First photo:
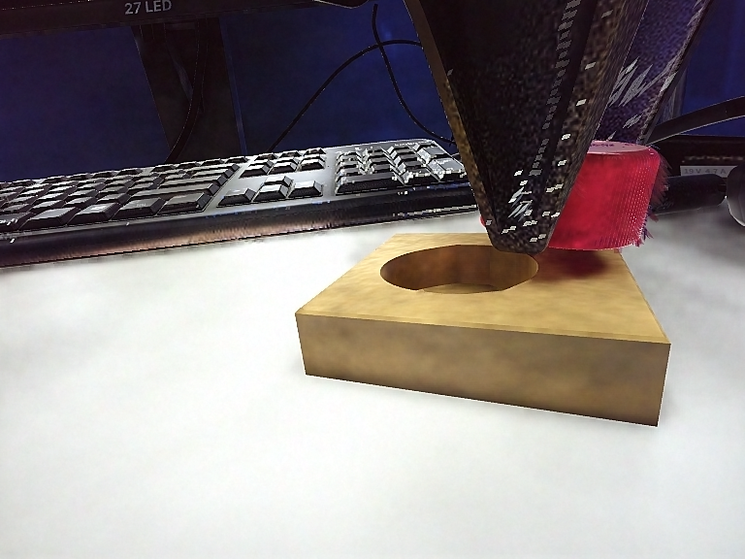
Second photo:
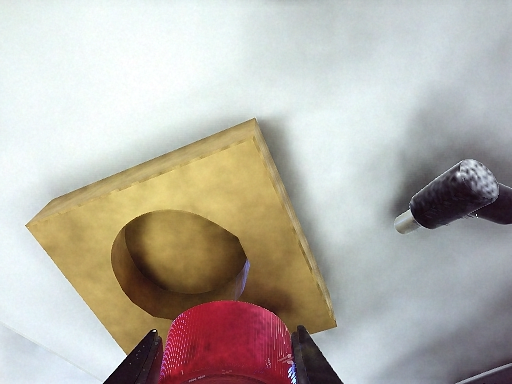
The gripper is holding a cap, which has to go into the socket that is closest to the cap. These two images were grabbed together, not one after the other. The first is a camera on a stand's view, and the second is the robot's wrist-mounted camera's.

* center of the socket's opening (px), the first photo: (457, 265)
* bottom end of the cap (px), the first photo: (559, 230)
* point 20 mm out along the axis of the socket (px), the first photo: (454, 177)
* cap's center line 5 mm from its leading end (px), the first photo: (564, 208)
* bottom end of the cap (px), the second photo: (232, 340)
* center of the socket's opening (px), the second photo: (180, 270)
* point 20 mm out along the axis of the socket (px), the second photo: (162, 328)
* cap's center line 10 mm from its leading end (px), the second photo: (230, 376)
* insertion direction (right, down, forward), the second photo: [0.01, -0.44, 0.90]
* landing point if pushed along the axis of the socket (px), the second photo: (234, 321)
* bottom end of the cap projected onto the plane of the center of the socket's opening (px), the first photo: (558, 259)
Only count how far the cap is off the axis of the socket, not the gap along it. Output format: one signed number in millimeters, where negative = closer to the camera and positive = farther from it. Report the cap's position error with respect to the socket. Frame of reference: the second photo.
14.7
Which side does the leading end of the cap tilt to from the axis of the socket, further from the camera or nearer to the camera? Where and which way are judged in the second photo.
nearer
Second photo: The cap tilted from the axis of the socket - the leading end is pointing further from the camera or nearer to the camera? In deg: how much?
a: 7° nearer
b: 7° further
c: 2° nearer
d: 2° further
a
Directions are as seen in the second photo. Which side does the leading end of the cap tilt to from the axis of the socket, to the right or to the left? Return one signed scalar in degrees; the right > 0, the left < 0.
-2
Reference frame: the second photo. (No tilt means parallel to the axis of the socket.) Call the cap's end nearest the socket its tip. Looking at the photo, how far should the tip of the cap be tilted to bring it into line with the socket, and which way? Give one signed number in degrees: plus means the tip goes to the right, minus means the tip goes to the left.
2°
